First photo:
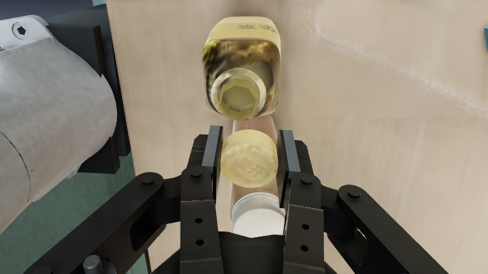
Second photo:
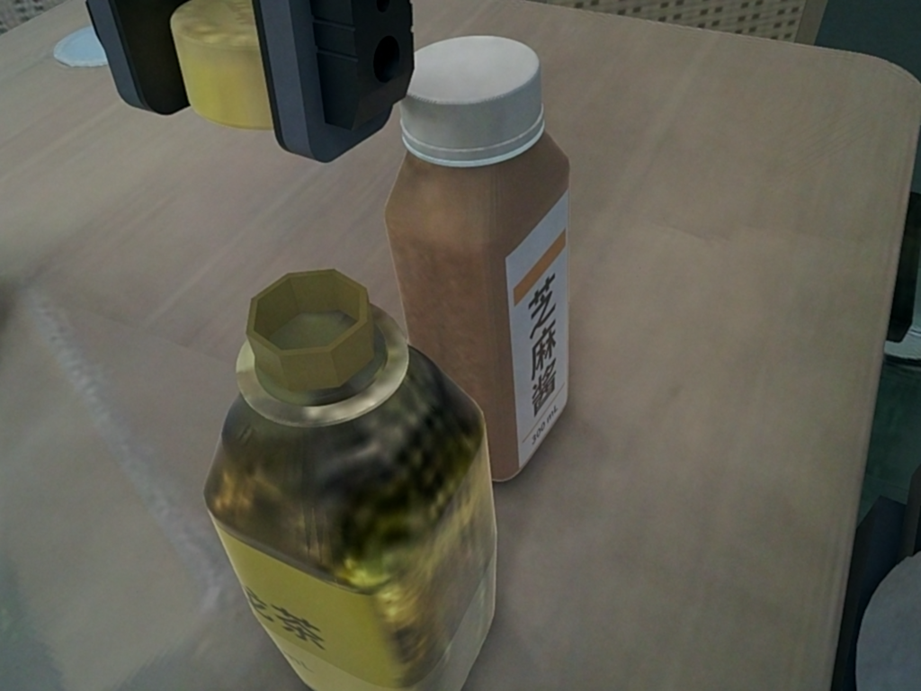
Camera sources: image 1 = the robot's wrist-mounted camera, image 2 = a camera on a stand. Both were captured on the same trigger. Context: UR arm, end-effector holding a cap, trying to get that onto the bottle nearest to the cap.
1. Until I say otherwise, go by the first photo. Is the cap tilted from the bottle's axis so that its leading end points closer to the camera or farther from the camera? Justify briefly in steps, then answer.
Leading end at (248, 151)
10 mm back along its center line: (248, 162)
If it were straight, that would be at (248, 160)
The difference has a component of 2.3 px farther from the camera
At about 1.68 px/mm, that's 2.3 / 1.68 = 1.4 mm
Its back end leans asin(1.4 / 10) = 8° that way, so its leading end points closer to the camera
=> closer
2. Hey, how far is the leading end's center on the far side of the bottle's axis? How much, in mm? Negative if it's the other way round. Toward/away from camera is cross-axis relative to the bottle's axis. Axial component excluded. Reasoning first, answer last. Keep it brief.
The first photo: leading end at (248, 151), bottle at (238, 102)
The second photo: leading end at (278, 97), bottle at (307, 309)
Let g be the gap along the axis, d the offset away from the first photo's camera, and s the offset to the right in the first photo
s ≈ 8.8 mm
In the first photo it looks 25.0 mm out along the axis: 0.36 g + 0.93 d - 0.05 s = 25.0
In the second photo it looks 36.9 mm out along the axis: 0.73 g + 0.43 d + 0.52 s = 36.9
Solving: g = 36.5 mm, d = 13.2 mm
=> 13.2
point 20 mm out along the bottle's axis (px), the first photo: (236, 115)
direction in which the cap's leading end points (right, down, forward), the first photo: [0.04, -0.56, 0.83]
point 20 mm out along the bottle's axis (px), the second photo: (285, 228)
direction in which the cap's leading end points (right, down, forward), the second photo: [-0.02, 0.76, 0.65]
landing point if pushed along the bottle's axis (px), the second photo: (317, 255)
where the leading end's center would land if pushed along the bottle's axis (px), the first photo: (250, 124)
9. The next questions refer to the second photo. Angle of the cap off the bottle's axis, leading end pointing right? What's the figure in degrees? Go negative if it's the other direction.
-6
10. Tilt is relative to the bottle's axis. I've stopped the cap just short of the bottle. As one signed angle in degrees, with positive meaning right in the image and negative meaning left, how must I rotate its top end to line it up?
-6°
